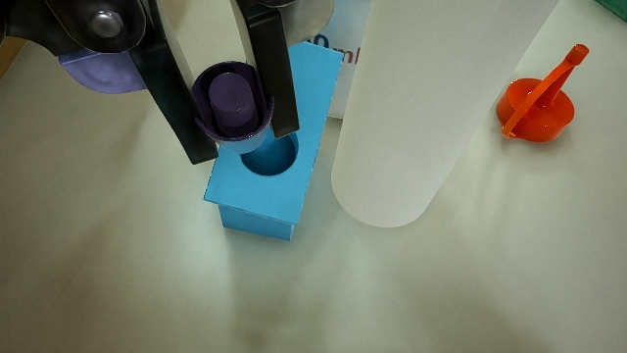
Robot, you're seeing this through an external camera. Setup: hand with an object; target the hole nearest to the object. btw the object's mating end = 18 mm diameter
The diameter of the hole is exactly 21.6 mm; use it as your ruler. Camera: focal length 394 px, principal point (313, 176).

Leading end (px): (240, 127)
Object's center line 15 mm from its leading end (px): (235, 111)
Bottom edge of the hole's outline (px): (267, 176)
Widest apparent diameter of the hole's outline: 62 px
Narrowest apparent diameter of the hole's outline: 60 px
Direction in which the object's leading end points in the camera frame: [-0.10, 0.14, 0.98]
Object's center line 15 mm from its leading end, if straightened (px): (235, 112)
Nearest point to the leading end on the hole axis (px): (267, 127)

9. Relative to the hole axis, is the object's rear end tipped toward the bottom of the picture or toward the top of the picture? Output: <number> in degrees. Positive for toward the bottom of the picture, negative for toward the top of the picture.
-2

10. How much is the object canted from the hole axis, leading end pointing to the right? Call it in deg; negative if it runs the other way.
0
